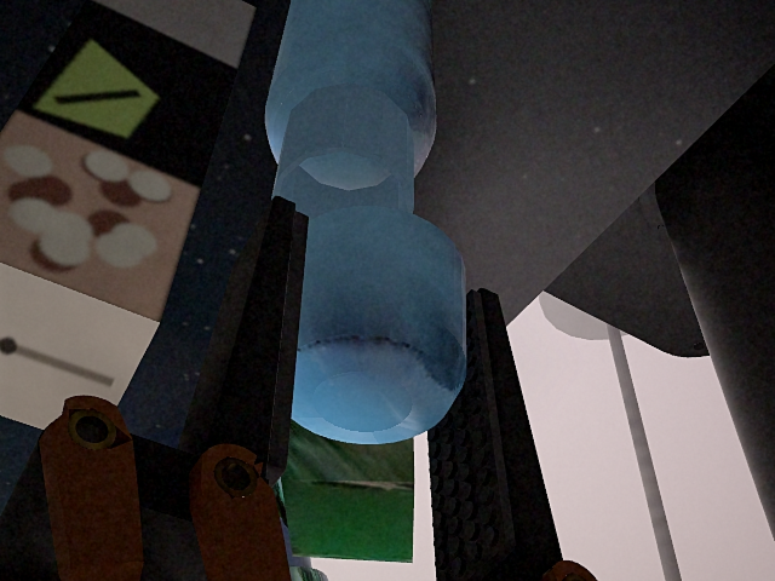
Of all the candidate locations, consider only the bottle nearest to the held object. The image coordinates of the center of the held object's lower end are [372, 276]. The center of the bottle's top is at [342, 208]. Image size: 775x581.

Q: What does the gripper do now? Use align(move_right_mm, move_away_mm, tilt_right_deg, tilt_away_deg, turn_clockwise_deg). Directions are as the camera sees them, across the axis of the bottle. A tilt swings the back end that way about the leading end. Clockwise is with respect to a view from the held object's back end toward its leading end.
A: align(-7.6, 2.3, 1, -5, 0)
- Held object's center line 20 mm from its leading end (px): [366, 350]
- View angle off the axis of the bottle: 35.9°
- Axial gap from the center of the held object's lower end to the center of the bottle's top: 26.5 mm
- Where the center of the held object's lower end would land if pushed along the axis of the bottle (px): [376, 202]
